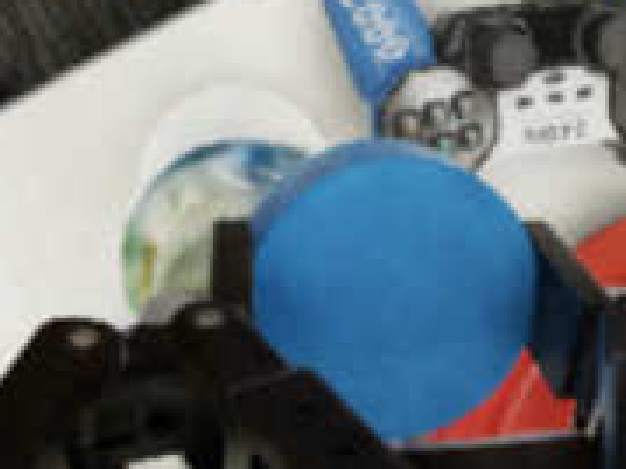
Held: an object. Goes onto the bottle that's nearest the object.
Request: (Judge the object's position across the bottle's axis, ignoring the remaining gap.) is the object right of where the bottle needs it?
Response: yes

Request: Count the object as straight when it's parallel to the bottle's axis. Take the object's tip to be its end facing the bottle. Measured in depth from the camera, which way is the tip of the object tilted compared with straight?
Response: Away from the camera

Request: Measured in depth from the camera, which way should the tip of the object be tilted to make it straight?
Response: Toward the camera

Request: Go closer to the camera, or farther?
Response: Farther.
